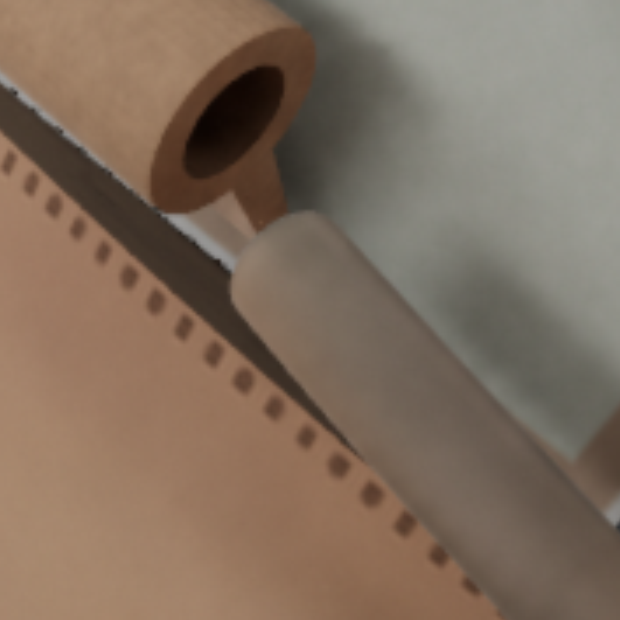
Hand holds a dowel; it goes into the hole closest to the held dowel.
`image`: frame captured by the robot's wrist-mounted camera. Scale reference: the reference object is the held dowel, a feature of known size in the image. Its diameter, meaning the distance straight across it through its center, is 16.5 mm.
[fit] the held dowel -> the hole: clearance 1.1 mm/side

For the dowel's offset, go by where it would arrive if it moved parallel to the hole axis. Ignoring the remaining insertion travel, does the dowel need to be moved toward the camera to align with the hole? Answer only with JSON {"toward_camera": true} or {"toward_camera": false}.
{"toward_camera": false}

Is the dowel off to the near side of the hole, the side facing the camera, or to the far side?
near

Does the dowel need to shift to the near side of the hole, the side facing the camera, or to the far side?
far

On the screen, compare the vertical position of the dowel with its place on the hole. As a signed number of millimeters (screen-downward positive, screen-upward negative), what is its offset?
+9.5 mm

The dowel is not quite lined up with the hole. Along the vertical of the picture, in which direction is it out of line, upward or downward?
Downward

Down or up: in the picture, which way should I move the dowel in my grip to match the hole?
up

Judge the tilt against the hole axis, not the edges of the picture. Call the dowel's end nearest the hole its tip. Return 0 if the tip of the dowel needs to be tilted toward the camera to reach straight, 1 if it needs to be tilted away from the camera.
0

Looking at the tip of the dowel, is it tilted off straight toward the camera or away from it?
Away

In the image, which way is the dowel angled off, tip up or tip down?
Tip up

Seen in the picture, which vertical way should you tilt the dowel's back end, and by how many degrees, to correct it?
Up, 6.9°
